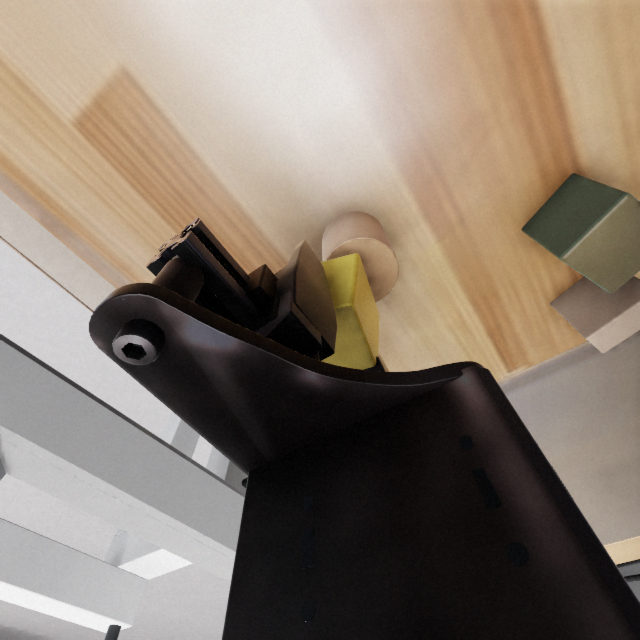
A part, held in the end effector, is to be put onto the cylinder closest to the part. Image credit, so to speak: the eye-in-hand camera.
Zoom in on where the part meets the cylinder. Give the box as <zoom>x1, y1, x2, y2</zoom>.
<zoom>230, 170, 440, 380</zoom>
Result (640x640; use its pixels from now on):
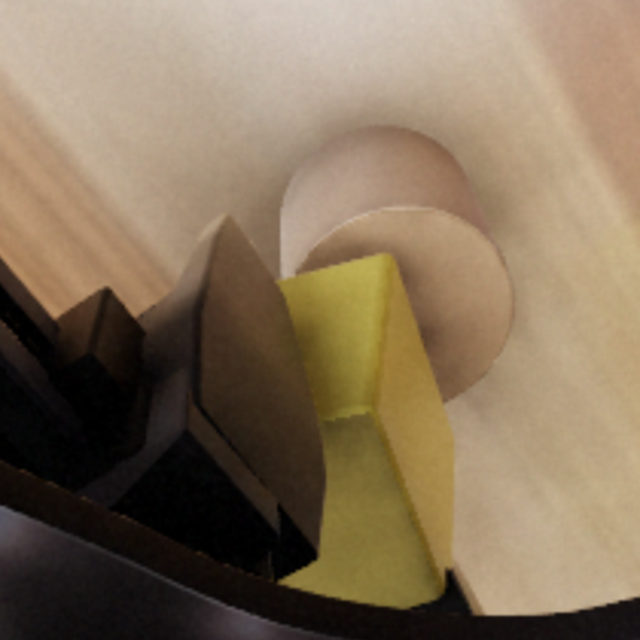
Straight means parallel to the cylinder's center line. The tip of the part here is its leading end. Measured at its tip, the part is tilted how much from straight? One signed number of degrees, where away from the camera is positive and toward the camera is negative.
-4°
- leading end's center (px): [307, 376]
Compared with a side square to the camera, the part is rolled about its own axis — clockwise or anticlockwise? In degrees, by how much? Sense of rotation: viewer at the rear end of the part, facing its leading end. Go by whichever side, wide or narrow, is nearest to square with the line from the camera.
29° anticlockwise
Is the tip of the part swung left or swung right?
It's swung right.
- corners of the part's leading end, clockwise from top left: [149, 309], [392, 246], [457, 441], [236, 483]
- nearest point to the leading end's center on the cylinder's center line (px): [404, 341]
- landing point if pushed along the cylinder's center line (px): [305, 353]
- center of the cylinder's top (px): [399, 318]
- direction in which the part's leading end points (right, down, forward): [0.14, -0.64, 0.75]
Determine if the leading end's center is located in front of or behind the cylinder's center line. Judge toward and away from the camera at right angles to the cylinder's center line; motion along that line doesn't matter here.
behind
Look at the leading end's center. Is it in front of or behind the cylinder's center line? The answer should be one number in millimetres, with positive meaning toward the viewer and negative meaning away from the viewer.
-3
